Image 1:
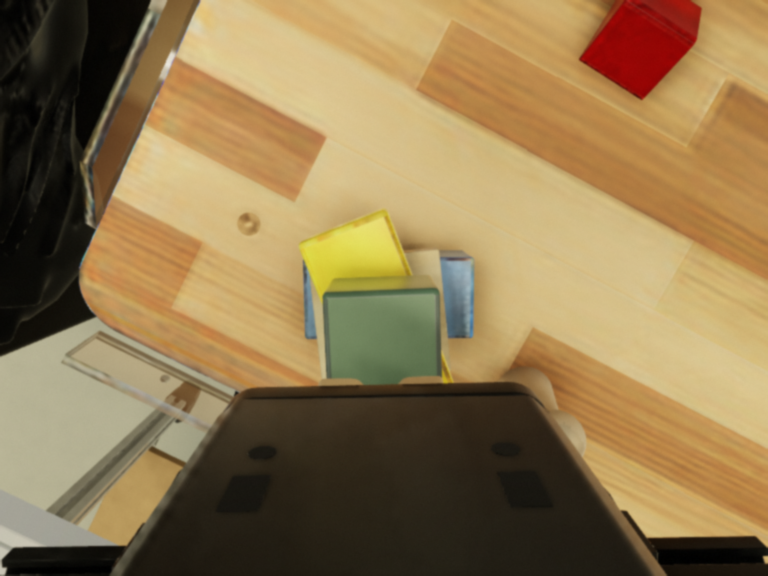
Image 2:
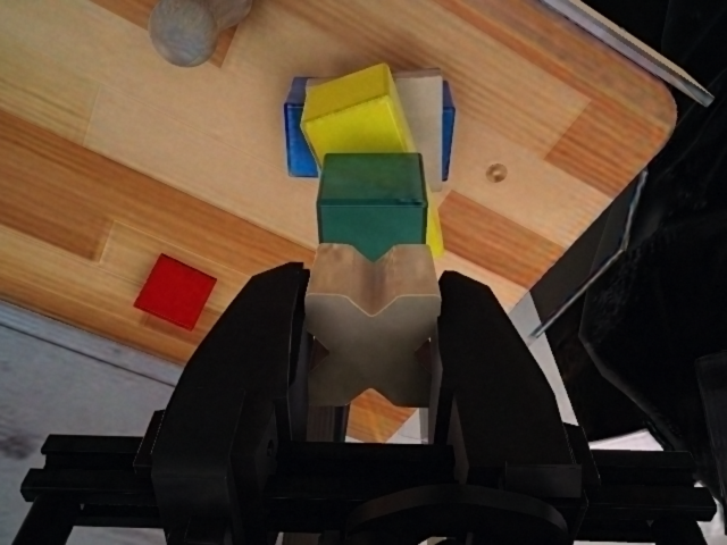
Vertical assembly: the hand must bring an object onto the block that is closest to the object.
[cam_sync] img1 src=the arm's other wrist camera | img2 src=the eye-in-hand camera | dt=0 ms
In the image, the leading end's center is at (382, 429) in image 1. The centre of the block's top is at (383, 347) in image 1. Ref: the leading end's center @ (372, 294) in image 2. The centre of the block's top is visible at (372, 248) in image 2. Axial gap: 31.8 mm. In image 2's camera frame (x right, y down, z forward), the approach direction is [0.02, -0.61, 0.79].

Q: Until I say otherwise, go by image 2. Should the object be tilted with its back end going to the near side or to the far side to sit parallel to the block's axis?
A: Far side
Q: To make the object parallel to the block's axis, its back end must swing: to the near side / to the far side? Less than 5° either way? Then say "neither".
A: Far side
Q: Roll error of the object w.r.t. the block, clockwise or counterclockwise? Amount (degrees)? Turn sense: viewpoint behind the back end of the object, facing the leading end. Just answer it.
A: Clockwise, 1.0°
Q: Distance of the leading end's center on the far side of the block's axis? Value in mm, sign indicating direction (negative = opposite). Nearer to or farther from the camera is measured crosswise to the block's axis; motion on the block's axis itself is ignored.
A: -10
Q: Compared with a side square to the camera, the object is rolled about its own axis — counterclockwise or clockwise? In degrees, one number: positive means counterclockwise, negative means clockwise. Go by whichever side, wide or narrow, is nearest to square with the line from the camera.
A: 0.3
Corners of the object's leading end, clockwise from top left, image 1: (318, 377), (442, 374), (441, 477), (325, 480)
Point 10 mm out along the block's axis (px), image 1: (382, 357)
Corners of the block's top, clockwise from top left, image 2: (315, 202), (428, 202), (423, 289), (321, 288)
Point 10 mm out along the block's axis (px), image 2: (371, 269)
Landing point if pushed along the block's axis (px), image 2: (373, 218)
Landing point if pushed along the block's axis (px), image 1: (382, 384)
